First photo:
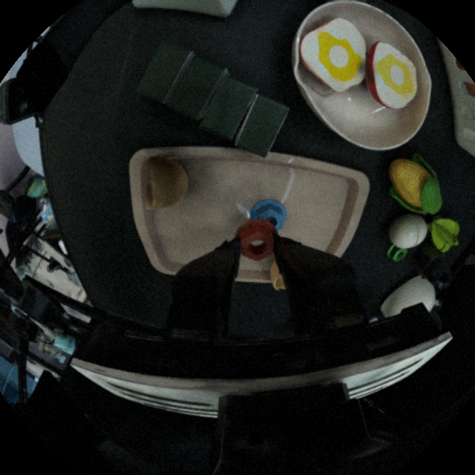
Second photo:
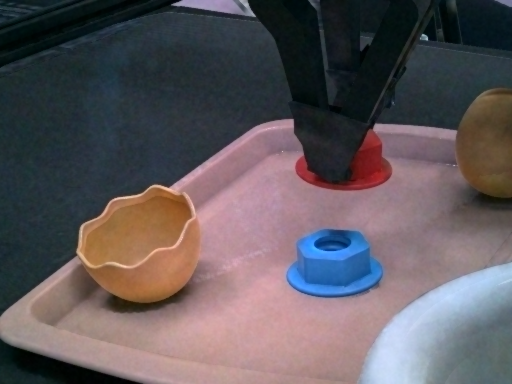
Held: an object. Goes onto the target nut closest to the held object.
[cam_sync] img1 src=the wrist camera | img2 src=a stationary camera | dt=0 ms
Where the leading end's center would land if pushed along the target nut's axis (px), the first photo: (254,221)
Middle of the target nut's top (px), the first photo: (269,222)
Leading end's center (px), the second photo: (343,171)
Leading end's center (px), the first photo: (256,237)
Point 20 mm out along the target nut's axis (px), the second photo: (329,190)
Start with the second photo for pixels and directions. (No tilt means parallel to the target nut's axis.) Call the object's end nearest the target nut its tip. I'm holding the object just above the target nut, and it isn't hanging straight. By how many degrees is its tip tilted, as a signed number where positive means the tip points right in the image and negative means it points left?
-5°
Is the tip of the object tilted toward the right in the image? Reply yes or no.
no
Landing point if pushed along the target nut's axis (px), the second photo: (346,227)
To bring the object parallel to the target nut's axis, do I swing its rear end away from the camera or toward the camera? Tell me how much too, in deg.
2° away
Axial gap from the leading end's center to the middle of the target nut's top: 21.8 mm
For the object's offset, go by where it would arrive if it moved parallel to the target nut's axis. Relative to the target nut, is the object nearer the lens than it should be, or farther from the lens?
Farther
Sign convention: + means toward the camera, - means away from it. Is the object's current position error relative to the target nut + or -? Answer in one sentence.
The error is -.
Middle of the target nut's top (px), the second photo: (332,242)
